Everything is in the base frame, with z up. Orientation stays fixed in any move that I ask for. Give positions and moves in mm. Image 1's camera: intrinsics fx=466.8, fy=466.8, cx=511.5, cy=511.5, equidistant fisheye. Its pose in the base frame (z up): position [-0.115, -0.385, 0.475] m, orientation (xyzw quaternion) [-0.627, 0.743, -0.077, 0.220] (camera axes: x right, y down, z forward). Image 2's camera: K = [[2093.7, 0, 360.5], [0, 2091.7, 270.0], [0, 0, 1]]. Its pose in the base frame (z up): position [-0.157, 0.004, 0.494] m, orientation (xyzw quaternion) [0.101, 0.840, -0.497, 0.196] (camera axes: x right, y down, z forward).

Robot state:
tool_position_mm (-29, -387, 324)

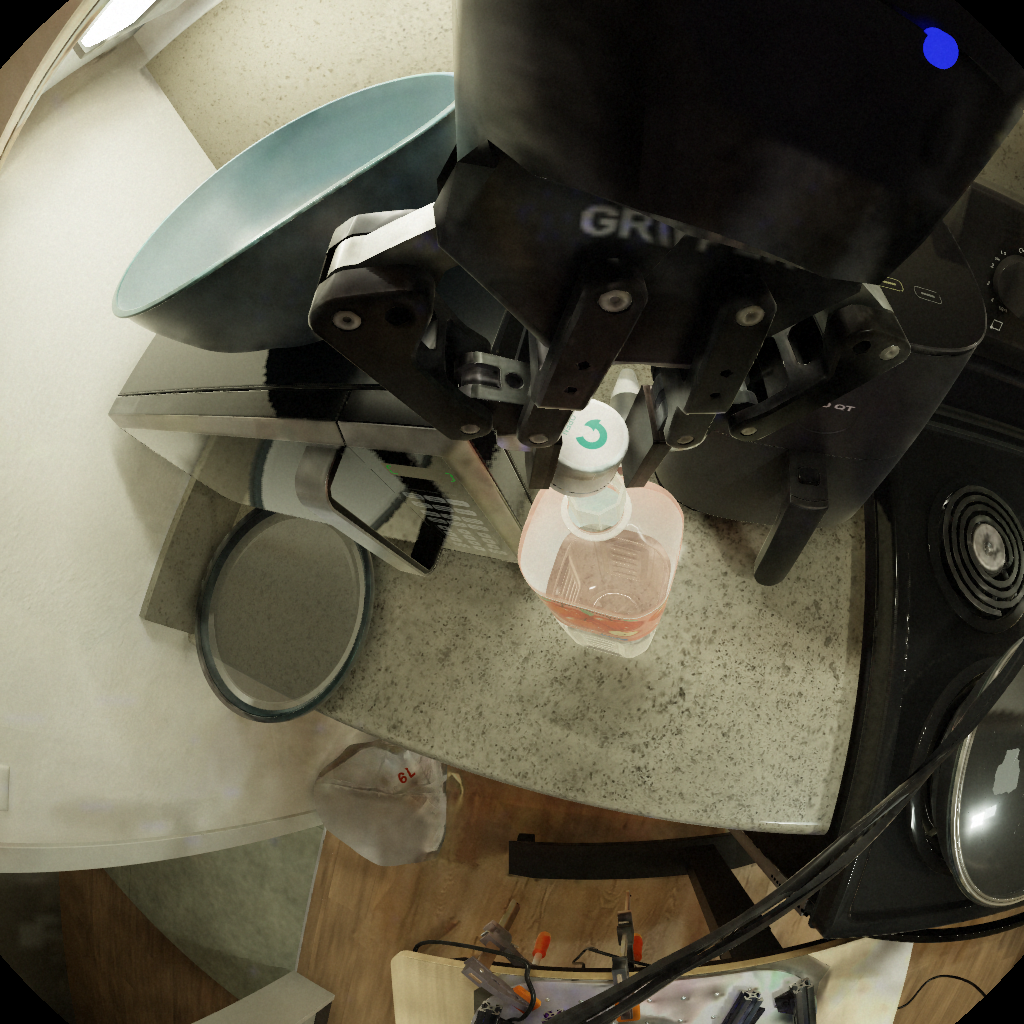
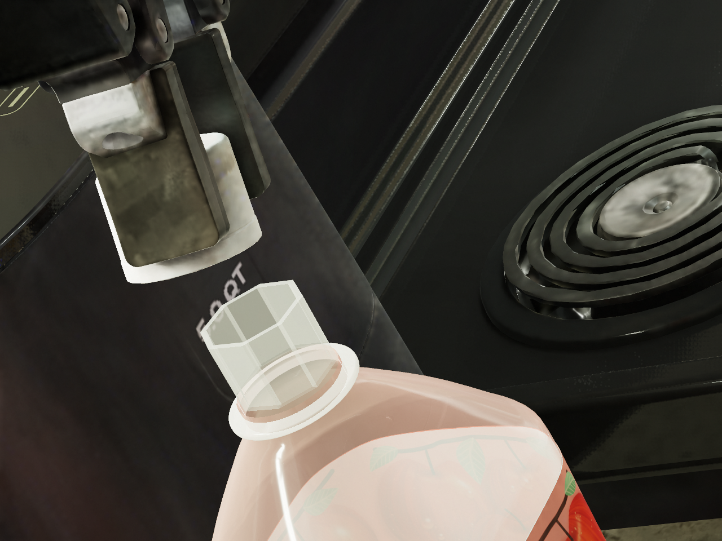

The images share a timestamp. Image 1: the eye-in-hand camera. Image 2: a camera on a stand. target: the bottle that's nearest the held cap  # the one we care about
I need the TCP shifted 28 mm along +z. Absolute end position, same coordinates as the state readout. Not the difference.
(-29, -387, 352)

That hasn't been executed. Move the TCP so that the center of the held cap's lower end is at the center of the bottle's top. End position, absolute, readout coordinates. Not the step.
(-32, -392, 304)
